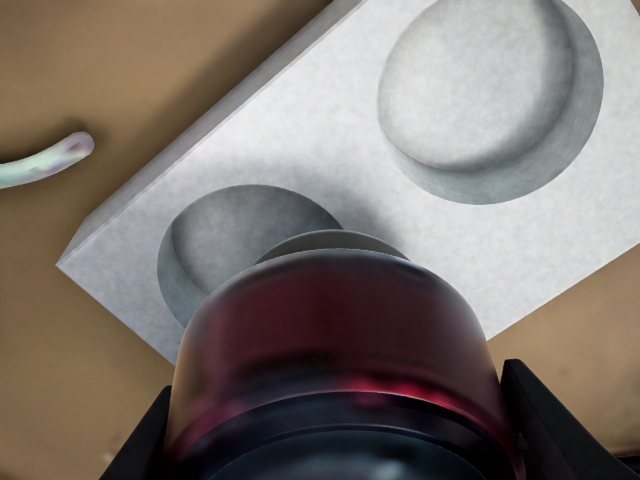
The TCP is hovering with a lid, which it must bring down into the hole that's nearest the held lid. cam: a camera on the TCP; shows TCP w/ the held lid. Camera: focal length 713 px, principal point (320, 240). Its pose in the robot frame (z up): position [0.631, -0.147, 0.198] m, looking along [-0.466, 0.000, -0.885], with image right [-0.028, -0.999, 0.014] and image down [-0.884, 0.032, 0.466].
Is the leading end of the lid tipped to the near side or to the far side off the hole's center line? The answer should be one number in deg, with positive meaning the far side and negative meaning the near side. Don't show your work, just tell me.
-7
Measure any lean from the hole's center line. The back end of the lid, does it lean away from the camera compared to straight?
Yes
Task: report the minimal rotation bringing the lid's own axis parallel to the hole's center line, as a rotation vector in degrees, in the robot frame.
[-1, 7, 0]
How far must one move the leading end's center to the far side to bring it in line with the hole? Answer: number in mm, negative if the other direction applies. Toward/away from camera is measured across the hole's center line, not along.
1.8
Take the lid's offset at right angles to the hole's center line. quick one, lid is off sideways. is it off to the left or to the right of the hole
to the right
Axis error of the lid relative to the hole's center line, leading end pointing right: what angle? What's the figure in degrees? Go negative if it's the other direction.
-1
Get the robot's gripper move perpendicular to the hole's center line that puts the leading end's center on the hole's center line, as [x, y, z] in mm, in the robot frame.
[-0.4, 19.7, 0.0]
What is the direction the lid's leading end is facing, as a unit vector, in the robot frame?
[0.12, 0.01, -0.99]
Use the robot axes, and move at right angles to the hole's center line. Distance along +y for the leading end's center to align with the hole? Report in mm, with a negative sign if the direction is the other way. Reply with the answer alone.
19.7
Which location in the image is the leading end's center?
(332, 301)
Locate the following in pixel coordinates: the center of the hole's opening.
(258, 277)
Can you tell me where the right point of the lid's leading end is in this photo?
(422, 302)
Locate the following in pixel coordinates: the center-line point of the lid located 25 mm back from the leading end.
(337, 372)
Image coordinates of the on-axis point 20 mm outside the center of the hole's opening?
(253, 318)
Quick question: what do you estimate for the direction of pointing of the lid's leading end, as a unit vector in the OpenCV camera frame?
[-0.03, -0.57, 0.82]
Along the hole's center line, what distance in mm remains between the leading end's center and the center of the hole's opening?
13.9 mm
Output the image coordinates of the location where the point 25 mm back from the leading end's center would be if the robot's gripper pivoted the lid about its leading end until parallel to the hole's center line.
(335, 361)
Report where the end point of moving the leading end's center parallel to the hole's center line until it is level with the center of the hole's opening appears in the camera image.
(330, 273)
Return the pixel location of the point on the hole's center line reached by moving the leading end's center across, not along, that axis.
(255, 304)
